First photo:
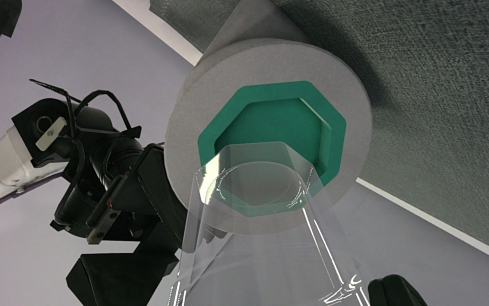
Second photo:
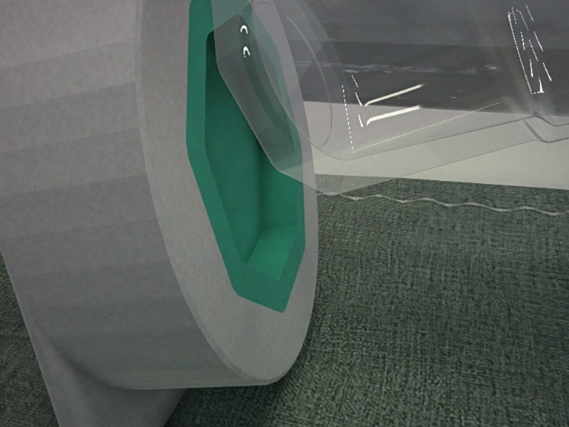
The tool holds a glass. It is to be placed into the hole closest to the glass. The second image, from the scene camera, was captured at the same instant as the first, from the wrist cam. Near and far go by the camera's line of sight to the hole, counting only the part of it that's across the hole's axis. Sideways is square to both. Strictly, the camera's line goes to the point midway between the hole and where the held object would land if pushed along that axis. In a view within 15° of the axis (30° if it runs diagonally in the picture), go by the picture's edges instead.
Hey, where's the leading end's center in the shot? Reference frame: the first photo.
(253, 184)
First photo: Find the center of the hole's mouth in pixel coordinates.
(274, 157)
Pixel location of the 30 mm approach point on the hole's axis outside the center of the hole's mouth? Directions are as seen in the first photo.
(292, 187)
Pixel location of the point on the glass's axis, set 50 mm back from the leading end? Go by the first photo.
(267, 281)
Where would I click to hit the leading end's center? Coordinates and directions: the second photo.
(289, 76)
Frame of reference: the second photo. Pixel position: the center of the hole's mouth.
(259, 149)
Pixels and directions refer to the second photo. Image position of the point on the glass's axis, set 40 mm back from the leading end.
(433, 6)
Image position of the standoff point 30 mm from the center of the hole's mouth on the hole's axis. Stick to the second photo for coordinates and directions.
(368, 131)
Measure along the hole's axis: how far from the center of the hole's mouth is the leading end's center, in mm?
12 mm
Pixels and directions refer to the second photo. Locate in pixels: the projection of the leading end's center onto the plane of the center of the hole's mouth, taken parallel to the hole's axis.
(247, 84)
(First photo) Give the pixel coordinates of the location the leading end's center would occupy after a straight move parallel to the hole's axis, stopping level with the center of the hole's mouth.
(249, 173)
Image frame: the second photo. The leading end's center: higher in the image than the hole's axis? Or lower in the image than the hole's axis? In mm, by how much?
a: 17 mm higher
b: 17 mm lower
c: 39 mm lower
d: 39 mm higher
a
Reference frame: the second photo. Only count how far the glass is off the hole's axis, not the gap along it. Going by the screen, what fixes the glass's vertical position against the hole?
Bring it lower
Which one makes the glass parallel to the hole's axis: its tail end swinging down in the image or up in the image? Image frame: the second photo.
down
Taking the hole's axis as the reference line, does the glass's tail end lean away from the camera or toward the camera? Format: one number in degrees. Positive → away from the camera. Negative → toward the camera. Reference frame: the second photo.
-11.7
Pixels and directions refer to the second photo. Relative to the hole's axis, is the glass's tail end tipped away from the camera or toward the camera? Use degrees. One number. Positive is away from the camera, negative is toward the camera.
-11.7
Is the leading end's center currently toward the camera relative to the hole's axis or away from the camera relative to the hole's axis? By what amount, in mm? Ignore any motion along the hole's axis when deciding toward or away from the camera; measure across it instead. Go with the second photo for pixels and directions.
0 mm
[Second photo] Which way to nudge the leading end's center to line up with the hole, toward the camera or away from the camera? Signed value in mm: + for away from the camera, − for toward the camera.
0
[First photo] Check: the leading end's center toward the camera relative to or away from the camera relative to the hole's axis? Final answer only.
away
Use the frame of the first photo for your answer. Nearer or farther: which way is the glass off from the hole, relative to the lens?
Farther
